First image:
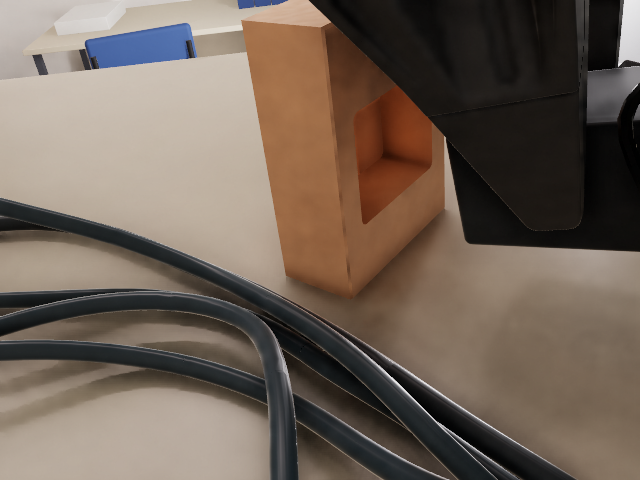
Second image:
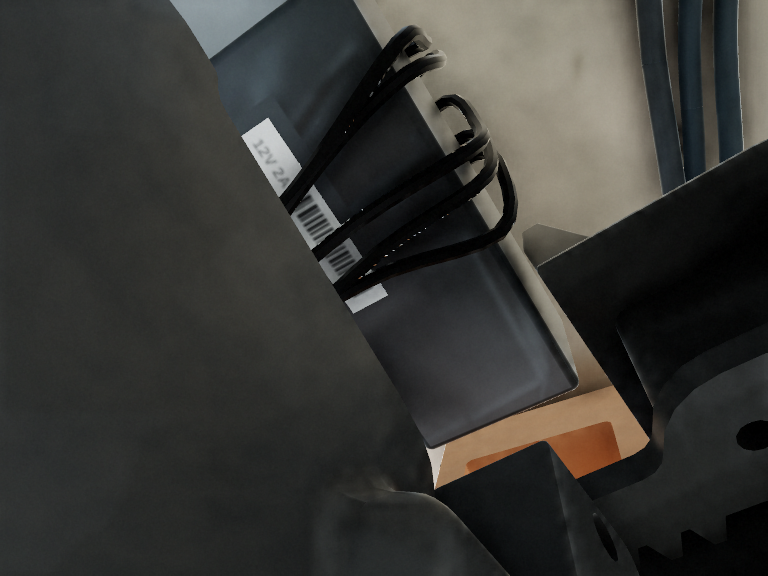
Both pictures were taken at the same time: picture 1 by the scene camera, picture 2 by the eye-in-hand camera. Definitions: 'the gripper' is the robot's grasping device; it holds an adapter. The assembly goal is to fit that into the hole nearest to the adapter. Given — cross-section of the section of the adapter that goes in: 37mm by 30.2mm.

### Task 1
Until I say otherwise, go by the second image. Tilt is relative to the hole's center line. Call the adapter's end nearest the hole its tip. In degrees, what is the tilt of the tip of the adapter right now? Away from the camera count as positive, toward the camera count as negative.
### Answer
+9°
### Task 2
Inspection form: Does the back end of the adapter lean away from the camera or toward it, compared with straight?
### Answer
The back end leans 9° toward the camera.
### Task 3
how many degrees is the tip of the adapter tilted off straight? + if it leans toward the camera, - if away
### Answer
-9°
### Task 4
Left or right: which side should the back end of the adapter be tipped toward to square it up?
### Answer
Right
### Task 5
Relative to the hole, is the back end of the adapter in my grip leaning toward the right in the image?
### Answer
No
